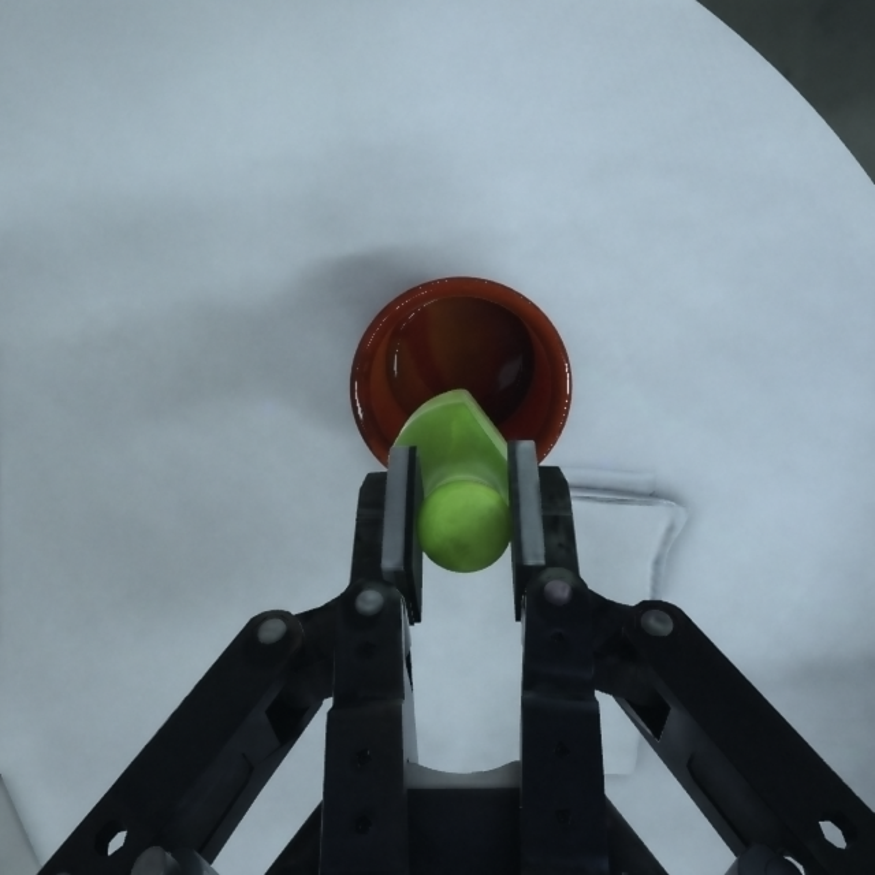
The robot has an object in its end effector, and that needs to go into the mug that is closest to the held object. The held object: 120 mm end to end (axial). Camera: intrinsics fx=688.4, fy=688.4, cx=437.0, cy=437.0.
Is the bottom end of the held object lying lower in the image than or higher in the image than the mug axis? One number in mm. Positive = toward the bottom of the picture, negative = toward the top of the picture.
12.4

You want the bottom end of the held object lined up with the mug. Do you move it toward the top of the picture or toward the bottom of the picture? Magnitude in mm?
12.4 mm up

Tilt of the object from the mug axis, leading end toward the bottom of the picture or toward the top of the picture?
Down

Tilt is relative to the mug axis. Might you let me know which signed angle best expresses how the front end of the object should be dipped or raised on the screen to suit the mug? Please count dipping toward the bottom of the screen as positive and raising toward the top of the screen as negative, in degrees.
-4.3°

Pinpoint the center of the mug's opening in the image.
(460, 391)

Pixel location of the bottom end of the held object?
(463, 431)

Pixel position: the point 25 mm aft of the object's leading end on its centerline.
(463, 443)

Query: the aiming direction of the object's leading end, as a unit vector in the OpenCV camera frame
[0.04, -0.18, 0.98]

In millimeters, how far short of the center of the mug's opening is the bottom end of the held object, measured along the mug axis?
Can't tell exactly from nearly end-on: about 8 to 37 mm. A side view would help.

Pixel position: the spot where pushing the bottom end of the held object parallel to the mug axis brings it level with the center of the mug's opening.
(462, 421)

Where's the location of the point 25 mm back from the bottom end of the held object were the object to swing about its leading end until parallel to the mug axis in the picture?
(463, 448)
